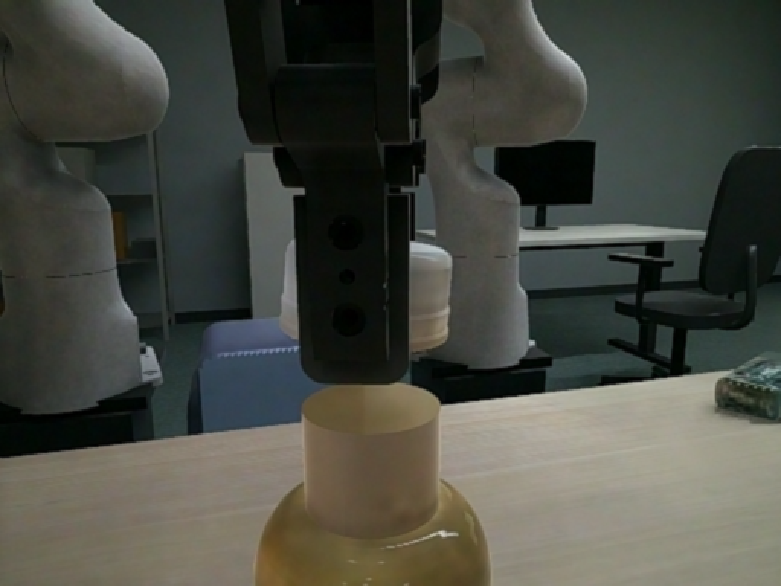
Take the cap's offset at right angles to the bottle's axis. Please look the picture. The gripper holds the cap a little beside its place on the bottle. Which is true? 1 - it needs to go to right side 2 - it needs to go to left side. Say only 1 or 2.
1
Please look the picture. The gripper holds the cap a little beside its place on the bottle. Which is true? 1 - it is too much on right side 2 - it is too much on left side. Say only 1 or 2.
2
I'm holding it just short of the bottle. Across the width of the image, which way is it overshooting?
To the left.
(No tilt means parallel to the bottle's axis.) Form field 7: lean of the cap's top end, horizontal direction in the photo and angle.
Right, 5°
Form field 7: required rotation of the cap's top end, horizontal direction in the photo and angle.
Left, 5°
